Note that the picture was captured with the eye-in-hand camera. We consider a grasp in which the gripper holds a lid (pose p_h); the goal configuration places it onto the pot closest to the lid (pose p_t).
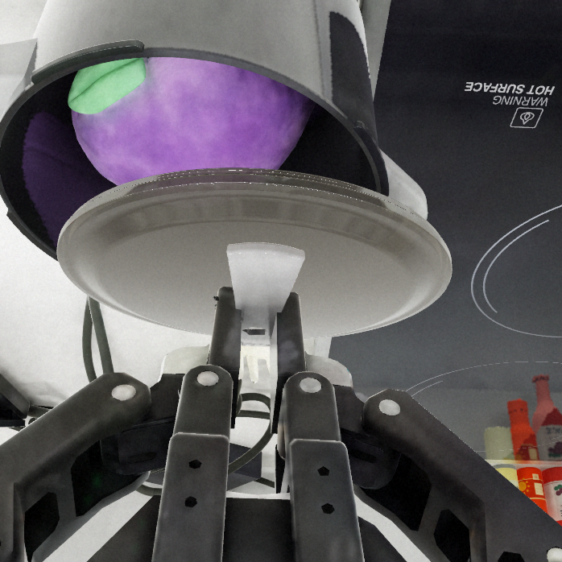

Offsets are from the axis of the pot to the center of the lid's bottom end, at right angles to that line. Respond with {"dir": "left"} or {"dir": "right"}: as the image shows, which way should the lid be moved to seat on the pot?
{"dir": "left"}
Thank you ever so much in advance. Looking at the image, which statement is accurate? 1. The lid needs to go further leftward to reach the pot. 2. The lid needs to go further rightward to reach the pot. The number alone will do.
1
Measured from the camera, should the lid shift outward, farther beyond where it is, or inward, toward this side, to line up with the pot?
Inward
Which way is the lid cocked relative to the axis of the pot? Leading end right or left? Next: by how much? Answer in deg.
left, 1 deg
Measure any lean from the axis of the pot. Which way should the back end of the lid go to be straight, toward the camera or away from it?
Toward the camera, by 10°.
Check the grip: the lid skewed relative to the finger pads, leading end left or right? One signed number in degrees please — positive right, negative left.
0
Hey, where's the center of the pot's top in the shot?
(193,206)
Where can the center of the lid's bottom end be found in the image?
(258,266)
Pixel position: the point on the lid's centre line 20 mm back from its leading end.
(255,329)
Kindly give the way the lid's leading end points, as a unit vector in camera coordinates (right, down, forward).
[0.02, -0.94, 0.35]
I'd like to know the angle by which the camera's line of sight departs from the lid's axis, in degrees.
66 deg
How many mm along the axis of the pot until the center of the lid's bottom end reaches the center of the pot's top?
17 mm
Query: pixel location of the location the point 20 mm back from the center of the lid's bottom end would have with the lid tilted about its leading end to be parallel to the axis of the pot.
(255,324)
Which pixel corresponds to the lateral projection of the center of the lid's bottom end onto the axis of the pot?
(188,251)
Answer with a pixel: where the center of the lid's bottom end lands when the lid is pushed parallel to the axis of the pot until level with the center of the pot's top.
(260,221)
